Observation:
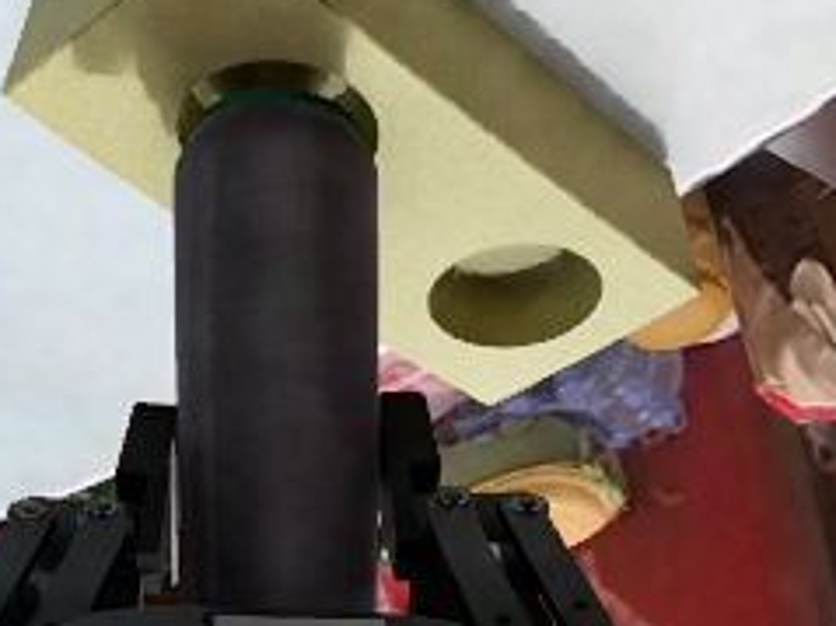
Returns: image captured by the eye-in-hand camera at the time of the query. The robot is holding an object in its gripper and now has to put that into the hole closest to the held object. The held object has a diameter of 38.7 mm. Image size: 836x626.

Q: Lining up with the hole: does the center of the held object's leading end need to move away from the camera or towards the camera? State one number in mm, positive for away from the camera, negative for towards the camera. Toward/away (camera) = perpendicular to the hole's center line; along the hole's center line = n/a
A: -1
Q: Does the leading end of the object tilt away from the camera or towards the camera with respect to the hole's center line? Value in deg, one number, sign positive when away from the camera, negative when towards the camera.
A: -3.0
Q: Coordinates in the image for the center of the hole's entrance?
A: (277, 135)
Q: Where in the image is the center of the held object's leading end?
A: (275, 148)
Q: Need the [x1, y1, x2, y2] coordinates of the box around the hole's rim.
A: [175, 60, 379, 202]
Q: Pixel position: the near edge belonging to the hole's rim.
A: (283, 60)
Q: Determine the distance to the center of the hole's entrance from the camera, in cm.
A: 24.3 cm
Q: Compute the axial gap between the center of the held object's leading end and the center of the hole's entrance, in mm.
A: 3 mm
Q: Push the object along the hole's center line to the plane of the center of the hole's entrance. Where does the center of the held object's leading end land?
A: (276, 137)
